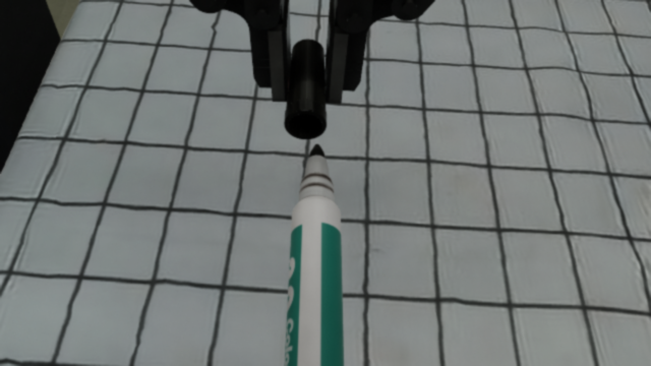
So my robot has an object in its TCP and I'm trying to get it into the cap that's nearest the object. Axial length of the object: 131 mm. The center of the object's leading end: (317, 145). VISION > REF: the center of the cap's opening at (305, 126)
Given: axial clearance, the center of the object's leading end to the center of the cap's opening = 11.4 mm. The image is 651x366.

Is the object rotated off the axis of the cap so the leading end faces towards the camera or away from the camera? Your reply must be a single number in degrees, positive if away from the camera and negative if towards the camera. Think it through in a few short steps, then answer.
If it were straight, the object would be seen about 48° from end-on
It's seen about 46° from end-on
Its back end leans 48 - 46 = 2° towards the camera, so its leading end points away from the camera
So: 2
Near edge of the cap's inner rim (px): (305, 114)
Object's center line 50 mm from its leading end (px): (315, 261)
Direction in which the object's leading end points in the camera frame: [0.00, -0.76, 0.65]
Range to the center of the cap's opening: 23.0 cm
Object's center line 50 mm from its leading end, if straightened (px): (315, 264)
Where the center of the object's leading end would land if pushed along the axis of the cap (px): (317, 122)
